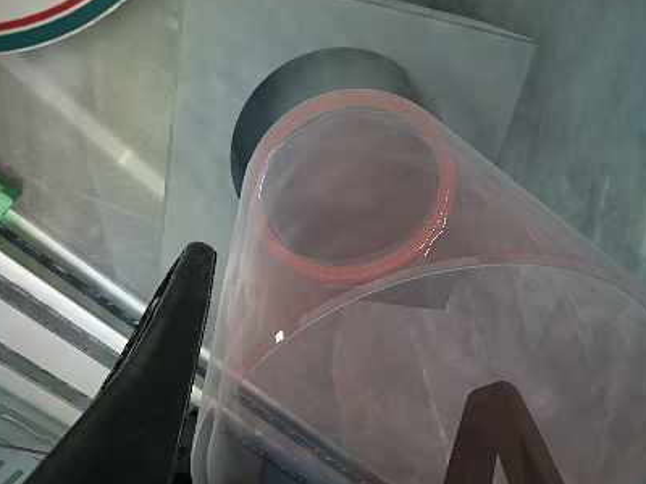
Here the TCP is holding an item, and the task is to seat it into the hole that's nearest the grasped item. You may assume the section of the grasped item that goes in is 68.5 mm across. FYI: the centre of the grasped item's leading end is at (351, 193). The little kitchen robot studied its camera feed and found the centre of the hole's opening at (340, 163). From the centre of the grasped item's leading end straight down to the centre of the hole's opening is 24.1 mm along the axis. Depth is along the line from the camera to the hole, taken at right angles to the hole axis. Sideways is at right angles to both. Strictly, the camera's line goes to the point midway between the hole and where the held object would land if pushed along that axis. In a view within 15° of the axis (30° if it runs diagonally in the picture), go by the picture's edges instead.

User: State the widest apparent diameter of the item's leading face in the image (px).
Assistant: 215 px
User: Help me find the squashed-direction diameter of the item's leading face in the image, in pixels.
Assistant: 189 px
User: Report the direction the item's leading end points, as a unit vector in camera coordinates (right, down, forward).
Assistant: [-0.16, -0.59, 0.79]
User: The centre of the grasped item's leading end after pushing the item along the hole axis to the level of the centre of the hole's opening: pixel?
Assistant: (339, 166)
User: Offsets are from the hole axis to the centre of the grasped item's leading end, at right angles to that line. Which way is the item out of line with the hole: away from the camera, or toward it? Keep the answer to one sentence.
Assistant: It is out of line away from the camera.
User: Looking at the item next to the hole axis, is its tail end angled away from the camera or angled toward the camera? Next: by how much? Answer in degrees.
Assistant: away, 6.3°
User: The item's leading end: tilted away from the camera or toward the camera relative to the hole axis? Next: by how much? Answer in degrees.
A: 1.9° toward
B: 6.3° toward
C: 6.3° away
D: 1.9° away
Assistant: B
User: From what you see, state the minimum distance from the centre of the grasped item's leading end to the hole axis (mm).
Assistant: 1.0 mm
